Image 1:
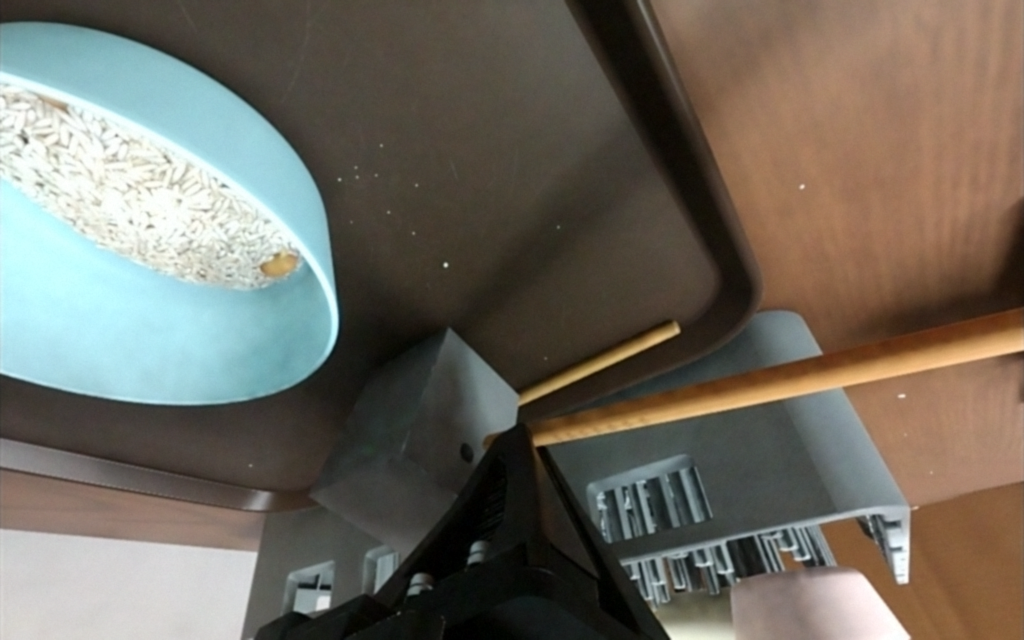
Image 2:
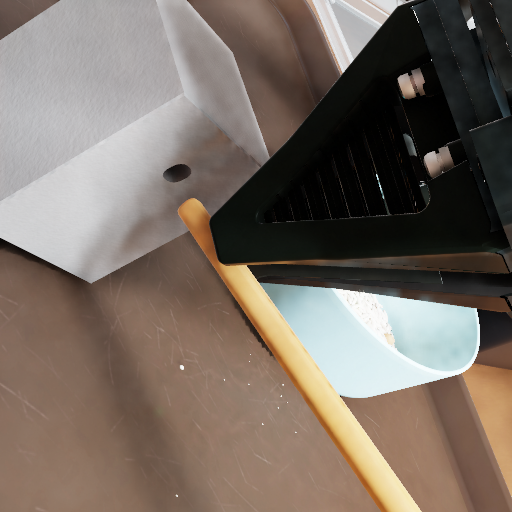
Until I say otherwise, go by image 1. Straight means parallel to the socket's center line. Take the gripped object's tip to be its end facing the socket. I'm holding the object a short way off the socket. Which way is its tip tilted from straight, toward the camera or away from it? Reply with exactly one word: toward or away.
away
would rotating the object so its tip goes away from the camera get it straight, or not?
no
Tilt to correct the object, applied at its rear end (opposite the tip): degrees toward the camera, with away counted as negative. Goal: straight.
-15°
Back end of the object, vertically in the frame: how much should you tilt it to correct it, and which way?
6°, up
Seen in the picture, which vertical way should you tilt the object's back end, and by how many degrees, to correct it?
Up, 6°
